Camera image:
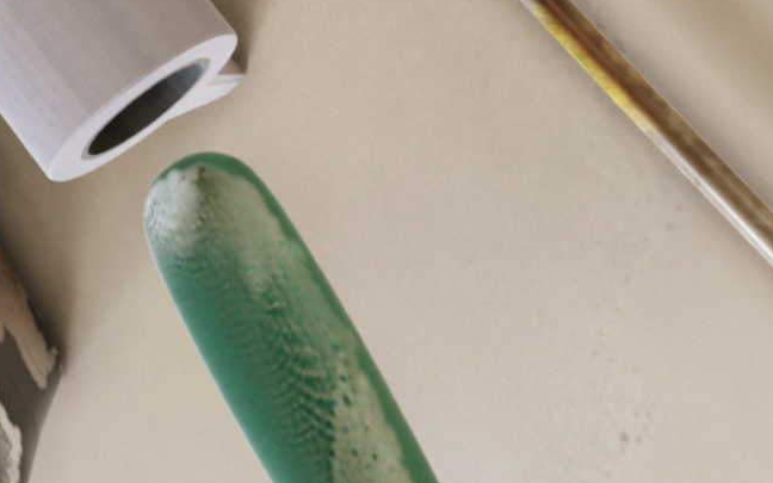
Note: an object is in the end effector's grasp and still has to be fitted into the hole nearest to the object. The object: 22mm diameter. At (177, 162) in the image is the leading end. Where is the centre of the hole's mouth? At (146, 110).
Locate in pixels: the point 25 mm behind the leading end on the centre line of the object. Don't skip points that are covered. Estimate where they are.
(257, 302)
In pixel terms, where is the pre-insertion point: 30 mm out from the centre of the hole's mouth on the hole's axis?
(252, 246)
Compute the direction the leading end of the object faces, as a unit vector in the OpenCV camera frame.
[-0.48, -0.83, 0.27]
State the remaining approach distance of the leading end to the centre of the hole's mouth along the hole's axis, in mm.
12.9 mm
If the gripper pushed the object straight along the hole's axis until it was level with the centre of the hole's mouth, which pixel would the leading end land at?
(128, 99)
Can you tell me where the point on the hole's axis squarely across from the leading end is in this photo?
(191, 167)
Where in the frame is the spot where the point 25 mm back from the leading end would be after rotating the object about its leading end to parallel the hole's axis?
(276, 290)
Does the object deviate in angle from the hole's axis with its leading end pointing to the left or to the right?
right
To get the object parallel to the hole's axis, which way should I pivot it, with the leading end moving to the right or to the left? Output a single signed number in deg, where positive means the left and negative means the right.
+8
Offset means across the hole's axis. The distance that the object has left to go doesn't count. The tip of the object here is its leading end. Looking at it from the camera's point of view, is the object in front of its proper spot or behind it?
front
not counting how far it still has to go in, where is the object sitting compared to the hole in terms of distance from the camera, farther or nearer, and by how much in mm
nearer, 15.4 mm
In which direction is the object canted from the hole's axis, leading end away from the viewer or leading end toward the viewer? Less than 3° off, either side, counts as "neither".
away
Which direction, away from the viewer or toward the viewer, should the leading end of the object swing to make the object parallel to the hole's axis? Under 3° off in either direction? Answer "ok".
toward
